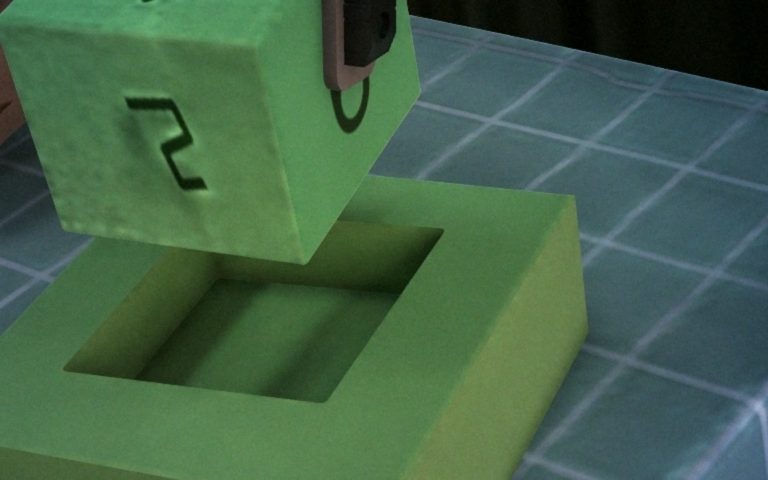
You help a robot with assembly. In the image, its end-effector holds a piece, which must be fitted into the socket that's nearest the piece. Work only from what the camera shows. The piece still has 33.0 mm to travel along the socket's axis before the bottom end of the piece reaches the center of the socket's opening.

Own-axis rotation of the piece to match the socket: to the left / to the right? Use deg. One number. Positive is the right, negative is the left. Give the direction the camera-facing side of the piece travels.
0.9
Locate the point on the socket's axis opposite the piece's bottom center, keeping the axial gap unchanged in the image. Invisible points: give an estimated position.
(236, 189)
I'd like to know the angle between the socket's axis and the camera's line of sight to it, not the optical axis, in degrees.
56.7 deg
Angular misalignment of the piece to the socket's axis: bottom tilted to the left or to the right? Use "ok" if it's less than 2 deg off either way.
ok
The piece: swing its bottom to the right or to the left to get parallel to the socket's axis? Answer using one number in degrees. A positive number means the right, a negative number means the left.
-1.3
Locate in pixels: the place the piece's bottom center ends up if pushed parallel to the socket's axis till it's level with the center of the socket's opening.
(269, 268)
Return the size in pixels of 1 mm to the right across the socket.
3.9
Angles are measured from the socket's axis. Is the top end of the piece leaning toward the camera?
Yes
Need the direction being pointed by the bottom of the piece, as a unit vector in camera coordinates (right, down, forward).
[0.14, 0.76, 0.63]
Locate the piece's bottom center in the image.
(247, 161)
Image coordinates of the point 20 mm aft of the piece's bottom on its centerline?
(231, 98)
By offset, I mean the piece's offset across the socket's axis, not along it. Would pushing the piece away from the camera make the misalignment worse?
Yes
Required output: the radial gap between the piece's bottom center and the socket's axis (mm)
13.5 mm
